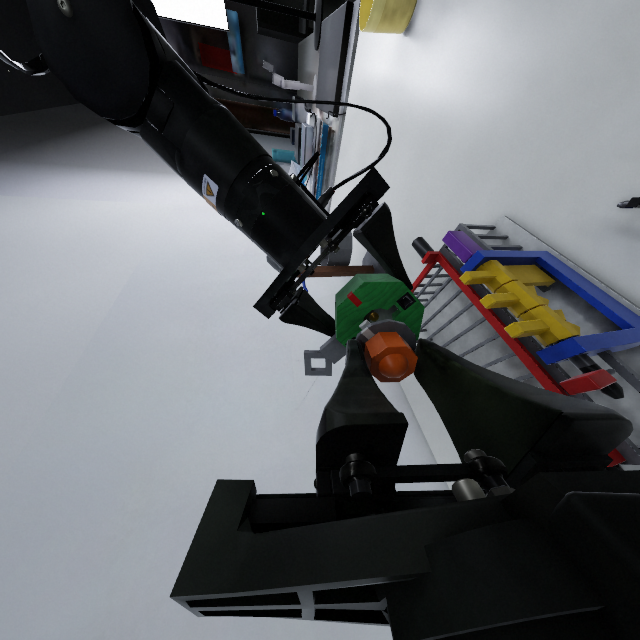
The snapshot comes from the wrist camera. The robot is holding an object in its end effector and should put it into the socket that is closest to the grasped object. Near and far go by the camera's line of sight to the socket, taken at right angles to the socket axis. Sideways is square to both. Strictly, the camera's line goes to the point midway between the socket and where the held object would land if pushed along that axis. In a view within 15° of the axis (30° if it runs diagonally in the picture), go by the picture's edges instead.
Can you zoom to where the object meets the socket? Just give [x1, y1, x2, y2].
[310, 280, 420, 390]
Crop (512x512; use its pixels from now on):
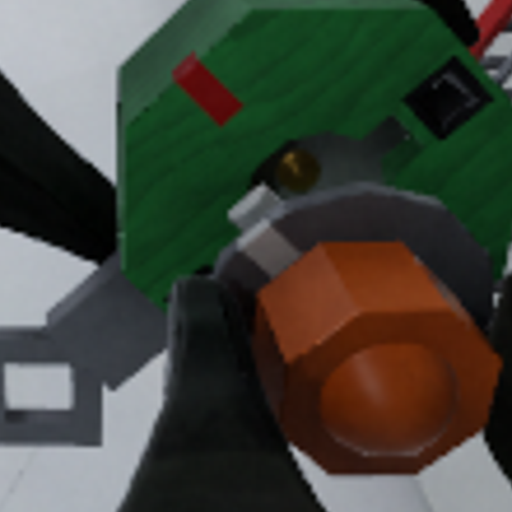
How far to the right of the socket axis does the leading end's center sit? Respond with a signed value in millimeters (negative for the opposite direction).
-5.3
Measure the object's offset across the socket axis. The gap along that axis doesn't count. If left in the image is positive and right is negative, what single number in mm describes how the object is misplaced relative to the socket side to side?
+5.3 mm
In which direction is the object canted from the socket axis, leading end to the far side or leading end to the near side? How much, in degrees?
5° to the near side
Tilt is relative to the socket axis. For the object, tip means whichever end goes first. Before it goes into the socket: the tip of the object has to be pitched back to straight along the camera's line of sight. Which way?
Away from the lens
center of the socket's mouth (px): (319, 204)
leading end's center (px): (316, 263)
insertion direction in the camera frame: [0.04, -0.37, 0.93]
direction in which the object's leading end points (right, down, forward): [0.00, -0.44, 0.90]
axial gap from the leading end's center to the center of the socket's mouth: 14.0 mm
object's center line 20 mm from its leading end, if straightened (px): (353, 330)
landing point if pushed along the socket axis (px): (295, 226)
